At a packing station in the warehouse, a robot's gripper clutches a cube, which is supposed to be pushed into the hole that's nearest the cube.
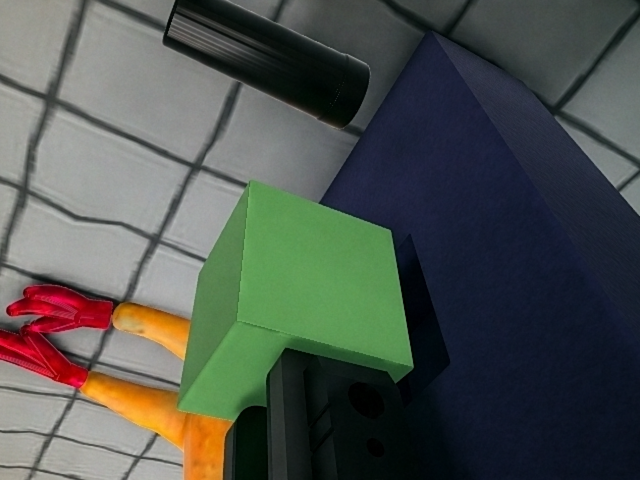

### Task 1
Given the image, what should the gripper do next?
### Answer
Roll the cube 7 degrees counterclockwise, as seen from its rear end. Then push it straight in.

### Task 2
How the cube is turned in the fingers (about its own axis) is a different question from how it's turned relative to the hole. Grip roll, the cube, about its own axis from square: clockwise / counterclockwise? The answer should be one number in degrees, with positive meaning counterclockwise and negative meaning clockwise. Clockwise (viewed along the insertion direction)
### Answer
-6
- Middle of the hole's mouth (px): [382, 341]
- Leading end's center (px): [360, 333]
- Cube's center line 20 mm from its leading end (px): [281, 311]
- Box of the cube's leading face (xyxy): [323, 229, 415, 440]
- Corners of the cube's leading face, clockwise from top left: [392, 229], [415, 368], [328, 440], [323, 309]
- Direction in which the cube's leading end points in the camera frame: [0.89, 0.30, 0.35]
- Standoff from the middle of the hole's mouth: 5.6 mm
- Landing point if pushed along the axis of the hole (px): [381, 339]
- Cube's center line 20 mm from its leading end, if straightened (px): [282, 309]
